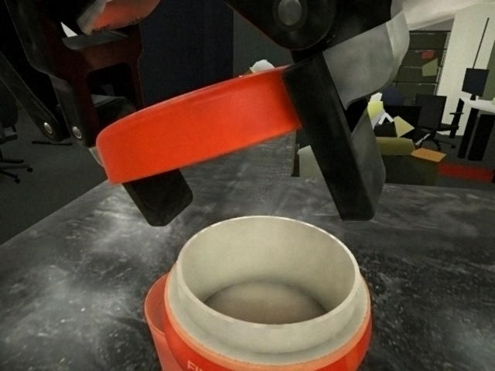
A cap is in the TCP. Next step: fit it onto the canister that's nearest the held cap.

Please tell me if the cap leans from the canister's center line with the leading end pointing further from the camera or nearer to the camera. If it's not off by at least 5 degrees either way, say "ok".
nearer
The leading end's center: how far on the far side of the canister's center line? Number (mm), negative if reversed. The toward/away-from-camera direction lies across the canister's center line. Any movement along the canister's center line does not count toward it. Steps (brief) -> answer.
Leading end at (228, 144), canister at (266, 256)
Gap along the axis ≈ 40.4 mm
Pushed straight on, it lands at (229, 249)
Its miss has a component of 6.4 px further from the camera
Scale that way ≈ 1.59 px/mm
Offset = 6.4 / 1.59 = 4.0 mm
Final answer: 4.0
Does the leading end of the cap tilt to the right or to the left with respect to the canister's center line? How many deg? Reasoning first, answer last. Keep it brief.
Leading end at (228, 144)
10 mm back along its center line: (218, 114)
If it were straight, that would be at (228, 113)
The difference has a component of 10.1 px to the left
At about 3.18 px/mm, that's 10.1 / 3.18 = 3.2 mm
Its tail end leans asin(3.2 / 10) = 19° that way, so its leading end points to the right
Final answer: 19 degrees right
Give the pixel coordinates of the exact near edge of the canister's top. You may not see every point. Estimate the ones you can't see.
(272, 329)
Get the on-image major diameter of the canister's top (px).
183
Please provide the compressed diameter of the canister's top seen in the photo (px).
113
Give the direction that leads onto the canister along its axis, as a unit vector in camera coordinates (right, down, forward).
[-0.01, 0.93, 0.38]
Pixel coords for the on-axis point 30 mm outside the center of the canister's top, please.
(270, 179)
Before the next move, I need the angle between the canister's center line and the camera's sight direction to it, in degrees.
55
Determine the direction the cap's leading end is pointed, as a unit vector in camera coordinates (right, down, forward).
[0.30, 0.93, 0.19]
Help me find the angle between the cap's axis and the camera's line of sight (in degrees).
87
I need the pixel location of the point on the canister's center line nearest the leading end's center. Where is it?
(272, 148)
